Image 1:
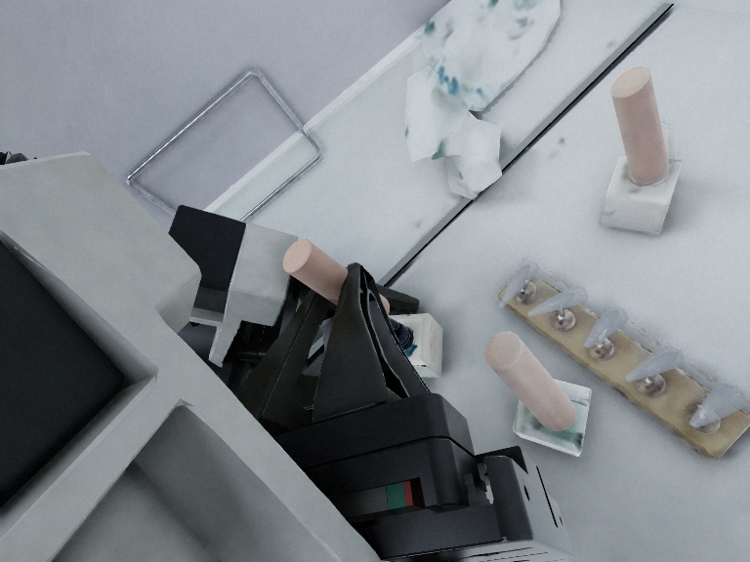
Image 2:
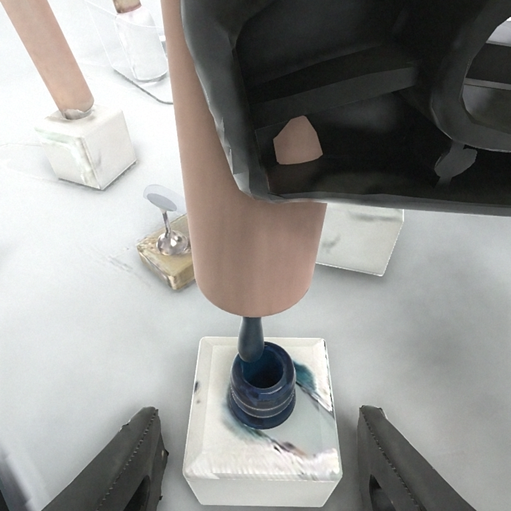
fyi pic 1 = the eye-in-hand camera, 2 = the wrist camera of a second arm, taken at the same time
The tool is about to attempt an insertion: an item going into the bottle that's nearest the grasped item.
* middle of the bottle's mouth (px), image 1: (393, 331)
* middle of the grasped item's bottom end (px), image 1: (396, 326)
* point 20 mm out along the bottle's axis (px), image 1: (377, 318)
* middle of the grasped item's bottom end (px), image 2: (250, 354)
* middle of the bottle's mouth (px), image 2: (263, 366)
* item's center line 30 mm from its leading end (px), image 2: (254, 241)
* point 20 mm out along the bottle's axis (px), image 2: (264, 301)
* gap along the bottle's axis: 0.11 cm
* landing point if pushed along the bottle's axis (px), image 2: (250, 356)
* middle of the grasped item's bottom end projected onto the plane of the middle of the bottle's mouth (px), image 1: (397, 327)

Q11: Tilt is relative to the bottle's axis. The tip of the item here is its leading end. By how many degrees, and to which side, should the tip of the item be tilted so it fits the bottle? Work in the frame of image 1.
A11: 2° to the left

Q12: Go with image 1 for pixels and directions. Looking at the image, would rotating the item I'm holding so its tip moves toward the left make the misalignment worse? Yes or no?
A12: No

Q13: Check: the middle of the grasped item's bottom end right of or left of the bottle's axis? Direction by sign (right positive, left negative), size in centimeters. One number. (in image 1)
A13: +0.21

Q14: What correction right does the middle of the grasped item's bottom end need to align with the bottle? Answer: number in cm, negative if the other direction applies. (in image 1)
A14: -0.21

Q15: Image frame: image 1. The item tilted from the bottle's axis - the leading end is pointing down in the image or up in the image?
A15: up

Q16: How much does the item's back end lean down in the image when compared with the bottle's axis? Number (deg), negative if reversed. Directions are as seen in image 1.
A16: +2

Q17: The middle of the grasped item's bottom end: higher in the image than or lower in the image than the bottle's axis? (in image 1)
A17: higher

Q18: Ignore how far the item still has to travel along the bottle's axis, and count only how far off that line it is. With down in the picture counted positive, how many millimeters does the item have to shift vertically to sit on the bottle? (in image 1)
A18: 2.1 mm
